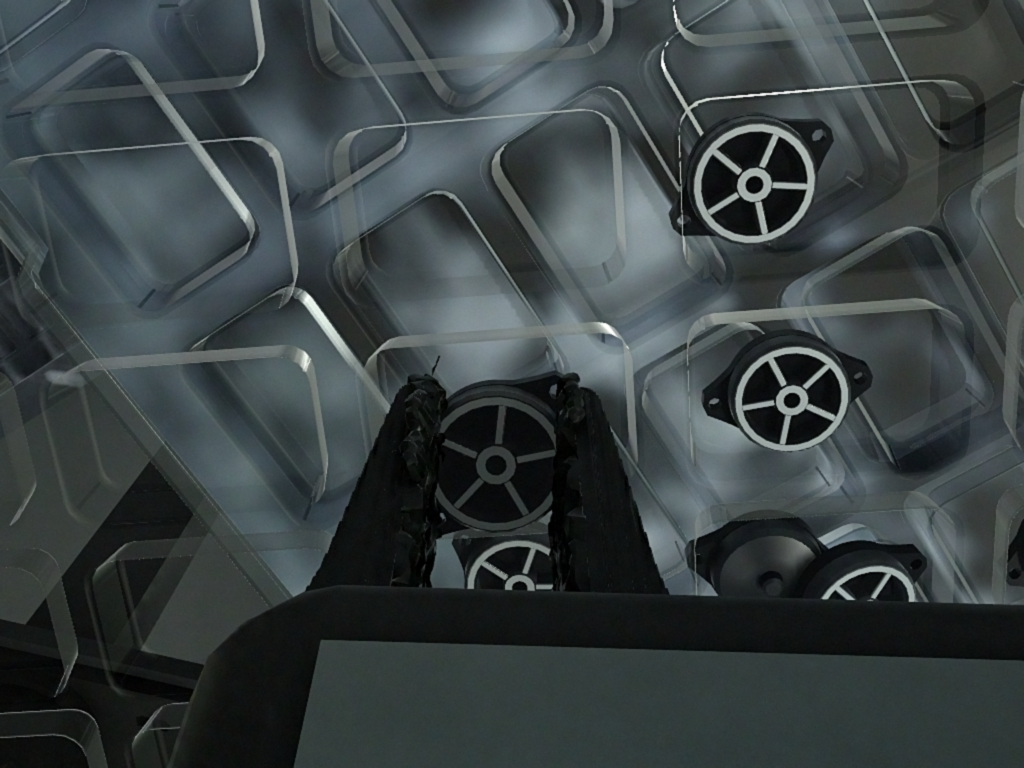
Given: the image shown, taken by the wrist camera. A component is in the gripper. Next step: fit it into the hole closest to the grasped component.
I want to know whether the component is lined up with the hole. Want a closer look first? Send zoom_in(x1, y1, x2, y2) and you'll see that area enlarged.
zoom_in(260, 0, 870, 610)
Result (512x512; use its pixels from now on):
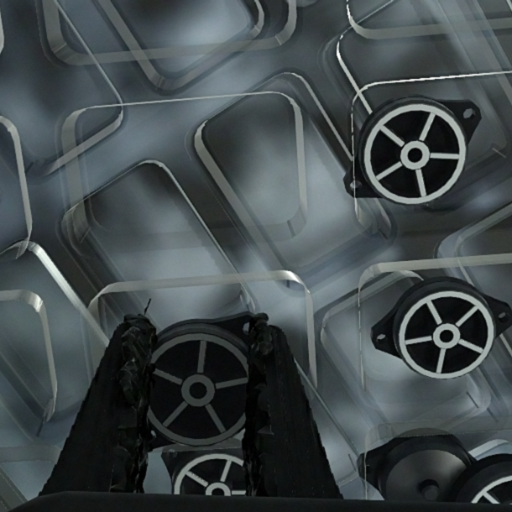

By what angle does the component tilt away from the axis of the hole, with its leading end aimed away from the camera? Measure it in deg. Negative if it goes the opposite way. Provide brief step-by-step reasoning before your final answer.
Leading end at (199, 378)
10 mm back along its center line: (197, 397)
If it were straight, that would be at (196, 405)
The difference has a component of 8.5 px towards the camera
At about 6.21 px/mm, that's 8.5 / 6.21 = 1.4 mm
Its rear end leans asin(1.4 / 10) = 8° that way, so its leading end points away from the camera
Answer: 8

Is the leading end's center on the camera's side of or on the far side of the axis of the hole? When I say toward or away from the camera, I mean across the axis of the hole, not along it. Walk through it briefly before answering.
Leading end at (199, 378), hole at (202, 354)
Gap along the axis ≈ 28.2 mm
Pushed straight in, it lands at (205, 315)
Its miss has a component of 38.7 px towards the camera
Scale that way ≈ 5.08 px/mm
Offset = 38.7 / 5.08 = 7.6 mm
Answer: camera's side
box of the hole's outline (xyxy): [80, 277, 320, 426]
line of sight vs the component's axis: 16 deg
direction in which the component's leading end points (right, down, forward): [0.02, -0.22, 0.98]
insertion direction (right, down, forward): [0.03, -0.35, 0.94]
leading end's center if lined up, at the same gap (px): (195, 422)
